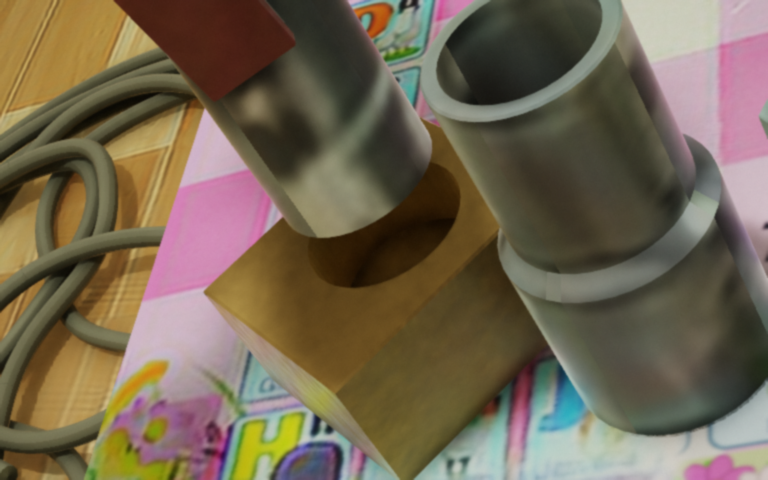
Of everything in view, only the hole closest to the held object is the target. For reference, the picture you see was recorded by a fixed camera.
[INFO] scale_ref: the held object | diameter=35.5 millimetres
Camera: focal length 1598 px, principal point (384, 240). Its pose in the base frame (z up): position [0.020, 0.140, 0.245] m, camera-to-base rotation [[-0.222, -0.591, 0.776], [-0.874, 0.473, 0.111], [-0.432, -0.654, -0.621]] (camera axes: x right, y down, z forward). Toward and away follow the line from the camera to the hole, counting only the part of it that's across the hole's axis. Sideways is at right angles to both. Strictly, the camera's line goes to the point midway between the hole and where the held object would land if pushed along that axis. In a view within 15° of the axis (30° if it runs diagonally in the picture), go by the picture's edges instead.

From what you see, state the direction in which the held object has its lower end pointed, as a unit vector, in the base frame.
[-0.03, -0.01, -1.00]
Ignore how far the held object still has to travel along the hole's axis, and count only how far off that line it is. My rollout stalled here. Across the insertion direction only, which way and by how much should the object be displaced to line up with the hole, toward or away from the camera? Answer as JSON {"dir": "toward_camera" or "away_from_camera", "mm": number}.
{"dir": "toward_camera", "mm": 3}
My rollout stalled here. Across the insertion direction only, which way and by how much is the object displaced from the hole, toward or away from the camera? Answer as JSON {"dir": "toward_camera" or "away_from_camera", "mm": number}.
{"dir": "away_from_camera", "mm": 3}
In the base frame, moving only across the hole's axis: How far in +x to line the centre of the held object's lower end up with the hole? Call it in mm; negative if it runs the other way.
-3
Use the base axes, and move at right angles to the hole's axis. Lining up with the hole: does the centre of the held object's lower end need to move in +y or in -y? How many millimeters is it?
0 mm
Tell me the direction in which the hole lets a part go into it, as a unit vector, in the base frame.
[0.00, 0.00, -1.00]
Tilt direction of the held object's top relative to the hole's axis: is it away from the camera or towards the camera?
Away
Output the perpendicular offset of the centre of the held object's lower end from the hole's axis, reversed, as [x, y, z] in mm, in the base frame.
[-3.4, 0.3, 0.0]
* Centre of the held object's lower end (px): (356, 175)
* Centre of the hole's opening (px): (382, 222)
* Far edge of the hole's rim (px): (355, 180)
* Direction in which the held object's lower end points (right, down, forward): [0.45, 0.67, 0.59]
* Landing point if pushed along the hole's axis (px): (380, 212)
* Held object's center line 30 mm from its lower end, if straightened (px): (290, 74)
